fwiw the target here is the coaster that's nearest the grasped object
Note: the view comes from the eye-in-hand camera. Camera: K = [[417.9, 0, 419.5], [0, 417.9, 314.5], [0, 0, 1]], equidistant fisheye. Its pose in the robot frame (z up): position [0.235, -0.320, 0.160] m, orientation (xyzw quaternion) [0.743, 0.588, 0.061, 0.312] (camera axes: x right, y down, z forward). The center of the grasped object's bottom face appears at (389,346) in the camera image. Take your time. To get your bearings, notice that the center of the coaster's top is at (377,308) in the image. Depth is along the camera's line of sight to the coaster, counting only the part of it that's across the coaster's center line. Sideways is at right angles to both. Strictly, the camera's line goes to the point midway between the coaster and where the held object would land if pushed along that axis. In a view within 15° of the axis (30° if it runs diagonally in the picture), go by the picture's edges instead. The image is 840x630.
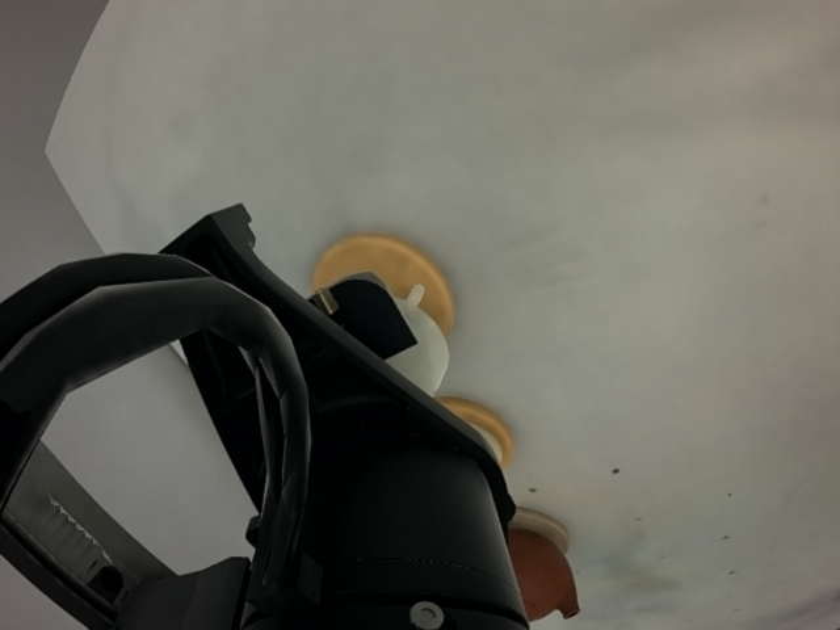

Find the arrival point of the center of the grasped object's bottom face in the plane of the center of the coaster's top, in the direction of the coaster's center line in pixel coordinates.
(401,325)
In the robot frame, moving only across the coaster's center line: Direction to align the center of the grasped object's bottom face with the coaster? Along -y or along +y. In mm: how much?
-y, 9 mm
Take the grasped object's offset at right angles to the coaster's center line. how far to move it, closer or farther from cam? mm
closer, 1 mm
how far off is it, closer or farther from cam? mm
farther, 1 mm
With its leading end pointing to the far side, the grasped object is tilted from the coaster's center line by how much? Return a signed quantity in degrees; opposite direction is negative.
2
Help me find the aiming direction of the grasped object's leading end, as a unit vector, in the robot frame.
[0.03, -0.01, -1.00]
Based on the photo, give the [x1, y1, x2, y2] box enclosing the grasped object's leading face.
[334, 293, 449, 393]
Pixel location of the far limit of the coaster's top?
(351,353)
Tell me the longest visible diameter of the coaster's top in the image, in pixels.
149 px
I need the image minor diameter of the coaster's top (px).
116 px
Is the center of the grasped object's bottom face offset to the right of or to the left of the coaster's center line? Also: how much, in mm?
Right, 14 mm
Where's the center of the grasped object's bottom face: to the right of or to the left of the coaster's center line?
Right
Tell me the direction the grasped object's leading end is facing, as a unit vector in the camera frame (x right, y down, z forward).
[0.28, -0.51, 0.82]
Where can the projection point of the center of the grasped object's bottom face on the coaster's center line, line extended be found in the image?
(363,328)
